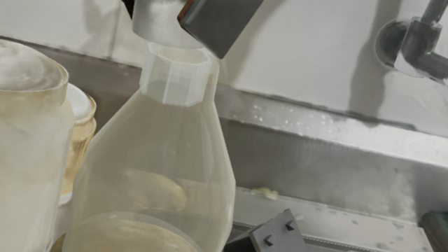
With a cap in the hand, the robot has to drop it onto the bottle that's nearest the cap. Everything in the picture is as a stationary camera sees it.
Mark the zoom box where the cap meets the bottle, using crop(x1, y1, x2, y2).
crop(70, 0, 240, 170)
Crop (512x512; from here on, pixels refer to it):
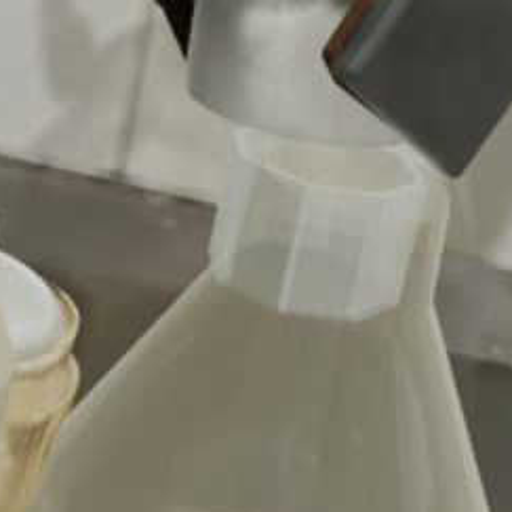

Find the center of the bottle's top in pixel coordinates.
x=330, y=157

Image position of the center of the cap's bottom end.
x=308, y=99

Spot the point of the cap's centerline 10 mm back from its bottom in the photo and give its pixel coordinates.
x=322, y=19

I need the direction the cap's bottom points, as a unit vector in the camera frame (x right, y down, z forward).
[-0.20, 0.88, 0.43]

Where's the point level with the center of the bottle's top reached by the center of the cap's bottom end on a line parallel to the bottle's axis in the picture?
x=297, y=149

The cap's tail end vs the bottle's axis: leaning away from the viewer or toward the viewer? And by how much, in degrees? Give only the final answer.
1.5° toward

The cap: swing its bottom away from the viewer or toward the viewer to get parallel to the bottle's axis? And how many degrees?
1.5° toward

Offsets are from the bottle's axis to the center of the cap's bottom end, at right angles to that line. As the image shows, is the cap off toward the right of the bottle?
No

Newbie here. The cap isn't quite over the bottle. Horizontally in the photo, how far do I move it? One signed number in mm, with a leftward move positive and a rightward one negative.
-4 mm

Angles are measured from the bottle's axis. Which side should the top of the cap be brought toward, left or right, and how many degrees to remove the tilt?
Right, 2.6°

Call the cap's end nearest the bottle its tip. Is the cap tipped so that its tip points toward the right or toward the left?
Its tip points toward the right.

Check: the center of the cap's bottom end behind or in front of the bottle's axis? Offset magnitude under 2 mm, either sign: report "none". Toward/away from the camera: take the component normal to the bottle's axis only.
none

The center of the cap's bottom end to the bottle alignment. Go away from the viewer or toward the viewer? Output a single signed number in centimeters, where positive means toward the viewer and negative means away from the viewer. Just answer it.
0.0
